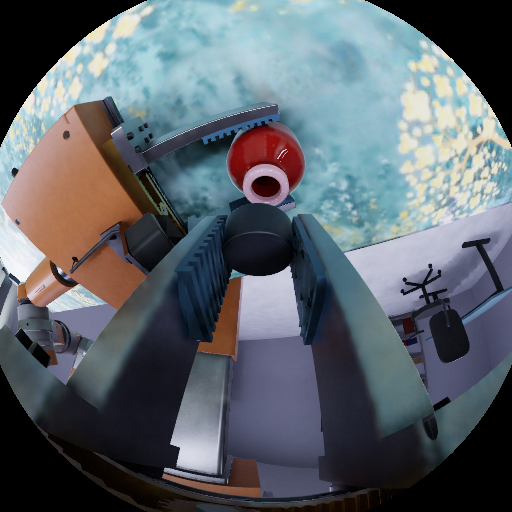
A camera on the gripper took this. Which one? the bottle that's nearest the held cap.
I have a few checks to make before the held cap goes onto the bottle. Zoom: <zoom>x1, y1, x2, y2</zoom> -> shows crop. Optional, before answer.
<zoom>170, 130, 340, 300</zoom>
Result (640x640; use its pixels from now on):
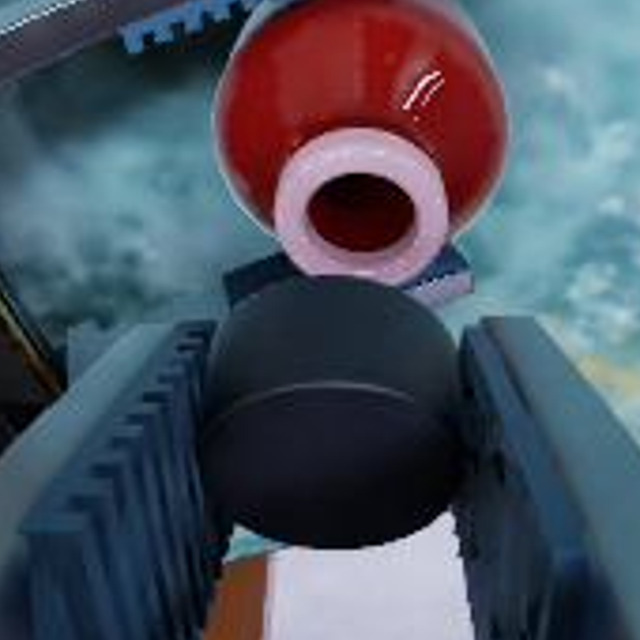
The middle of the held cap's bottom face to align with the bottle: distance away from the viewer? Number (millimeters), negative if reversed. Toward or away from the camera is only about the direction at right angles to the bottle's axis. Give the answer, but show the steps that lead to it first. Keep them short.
Leading end at x=333, y=374, bottle at x=360, y=225
Gap along the axis ≈ 23.6 mm
Pushed straight on, it lands at x=340, y=244
Its miss has a component of 19.2 px away from the viewer
Scale that way ≈ 6.53 px/mm
Offset = 19.2 / 6.53 = 2.9 mm
=> -2.9
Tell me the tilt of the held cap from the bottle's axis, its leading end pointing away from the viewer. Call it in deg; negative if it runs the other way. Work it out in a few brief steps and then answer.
If it were straight, the held cap would be seen about 45° from end-on
It's seen about 44° from end-on
Its tail end leans 45 - 44 = 1° toward the viewer, so its leading end points away from the viewer
=> 1
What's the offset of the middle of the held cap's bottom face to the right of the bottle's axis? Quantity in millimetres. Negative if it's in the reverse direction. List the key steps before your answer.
Leading end at x=333, y=374, bottle at x=360, y=225
Gap along the axis ≈ 23.6 mm
Pushed straight on, it lands at x=340, y=244
Its miss has a component of 19.7 px to the left
Scale that way ≈ 8.01 px/mm
Offset = 19.7 / 8.01 = 2.5 mm
=> -2.5
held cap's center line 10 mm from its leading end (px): x=330, y=448
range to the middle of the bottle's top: 9.1 cm
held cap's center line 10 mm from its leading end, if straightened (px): x=330, y=450
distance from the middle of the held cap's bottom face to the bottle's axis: 3.8 mm
